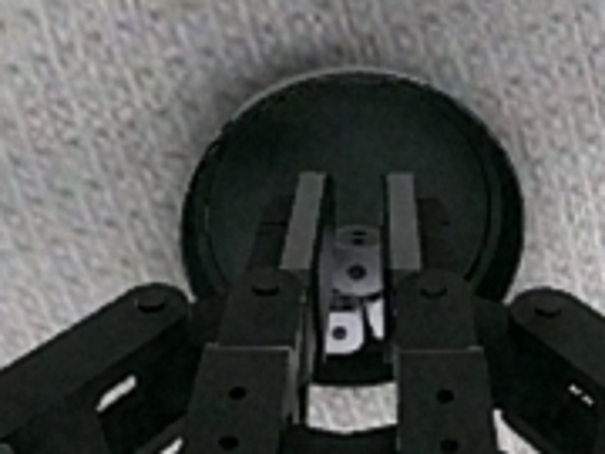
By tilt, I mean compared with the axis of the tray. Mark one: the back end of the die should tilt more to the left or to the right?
right
